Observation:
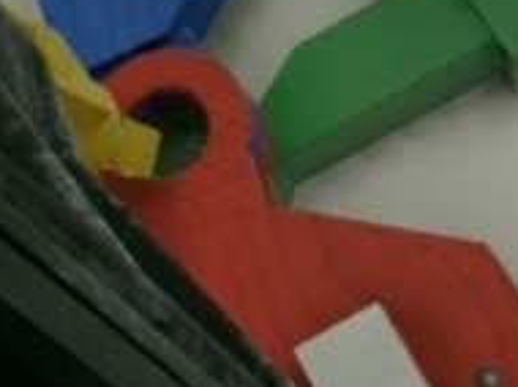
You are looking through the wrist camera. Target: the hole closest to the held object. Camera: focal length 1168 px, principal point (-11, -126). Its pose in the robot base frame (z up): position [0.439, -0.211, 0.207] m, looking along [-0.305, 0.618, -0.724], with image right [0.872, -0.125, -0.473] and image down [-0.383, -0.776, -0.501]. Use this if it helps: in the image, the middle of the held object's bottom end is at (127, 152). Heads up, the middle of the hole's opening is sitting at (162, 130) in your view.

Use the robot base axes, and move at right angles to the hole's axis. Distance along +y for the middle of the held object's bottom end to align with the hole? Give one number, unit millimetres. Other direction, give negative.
6.8

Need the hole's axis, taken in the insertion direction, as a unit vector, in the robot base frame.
[0.00, 0.00, -1.00]

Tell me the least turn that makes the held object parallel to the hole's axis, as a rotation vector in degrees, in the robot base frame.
[-5, 7, 0]

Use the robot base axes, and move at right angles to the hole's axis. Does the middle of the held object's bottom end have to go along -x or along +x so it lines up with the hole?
+x

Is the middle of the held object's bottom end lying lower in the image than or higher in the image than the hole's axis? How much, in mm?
7.4 mm lower

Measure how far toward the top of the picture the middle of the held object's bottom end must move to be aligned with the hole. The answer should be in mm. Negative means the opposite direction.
7.4

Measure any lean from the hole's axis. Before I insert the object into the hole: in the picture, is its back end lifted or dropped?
Dropped

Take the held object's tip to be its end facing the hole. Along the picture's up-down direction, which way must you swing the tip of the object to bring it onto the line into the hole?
Downward
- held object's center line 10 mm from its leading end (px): (102, 141)
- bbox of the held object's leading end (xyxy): [93, 126, 163, 179]
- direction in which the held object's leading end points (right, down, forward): [0.56, 0.38, 0.73]
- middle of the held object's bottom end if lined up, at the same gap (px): (143, 112)
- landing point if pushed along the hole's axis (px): (148, 169)
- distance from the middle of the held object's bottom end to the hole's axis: 8.3 mm
